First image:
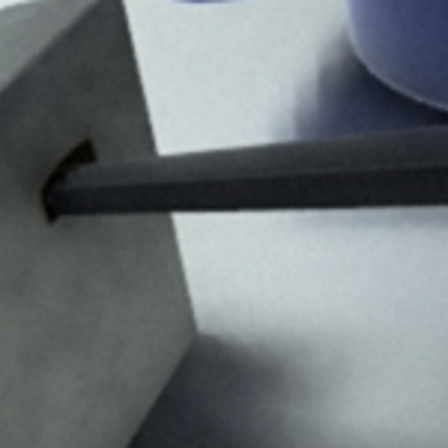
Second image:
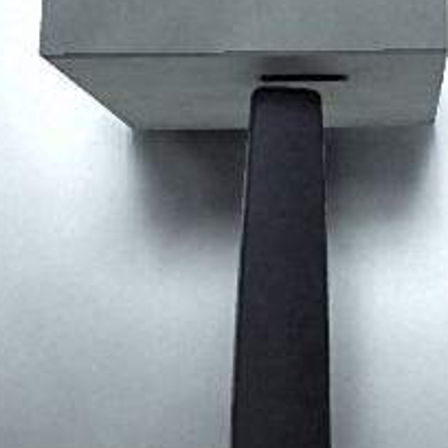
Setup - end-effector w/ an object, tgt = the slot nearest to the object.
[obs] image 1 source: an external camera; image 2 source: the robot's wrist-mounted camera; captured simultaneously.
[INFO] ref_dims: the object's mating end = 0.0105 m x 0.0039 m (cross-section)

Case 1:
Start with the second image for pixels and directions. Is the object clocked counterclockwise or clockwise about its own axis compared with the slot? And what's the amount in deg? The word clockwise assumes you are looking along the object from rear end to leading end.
clockwise, 16 degrees

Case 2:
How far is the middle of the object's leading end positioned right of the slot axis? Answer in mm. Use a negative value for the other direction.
-2

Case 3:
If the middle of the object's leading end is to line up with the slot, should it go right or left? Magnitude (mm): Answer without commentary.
right, 2 mm

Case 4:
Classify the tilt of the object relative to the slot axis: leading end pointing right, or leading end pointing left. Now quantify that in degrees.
0 degrees

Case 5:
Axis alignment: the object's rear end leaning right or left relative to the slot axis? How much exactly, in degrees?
0 degrees

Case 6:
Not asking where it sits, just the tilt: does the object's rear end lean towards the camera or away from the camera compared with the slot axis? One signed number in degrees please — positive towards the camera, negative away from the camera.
+4
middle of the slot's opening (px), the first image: [69, 178]
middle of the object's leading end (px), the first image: [69, 187]
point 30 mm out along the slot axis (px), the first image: [358, 176]
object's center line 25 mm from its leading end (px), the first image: [303, 169]
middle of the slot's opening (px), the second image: [302, 77]
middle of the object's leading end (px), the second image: [286, 87]
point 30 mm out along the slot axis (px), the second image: [301, 299]
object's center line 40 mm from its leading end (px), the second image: [281, 390]
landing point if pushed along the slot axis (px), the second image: [286, 77]
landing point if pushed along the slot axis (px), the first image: [59, 187]

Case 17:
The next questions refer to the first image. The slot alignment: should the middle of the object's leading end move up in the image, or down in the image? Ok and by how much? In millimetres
up, 1 mm

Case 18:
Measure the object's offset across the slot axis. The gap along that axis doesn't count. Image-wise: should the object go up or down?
Up
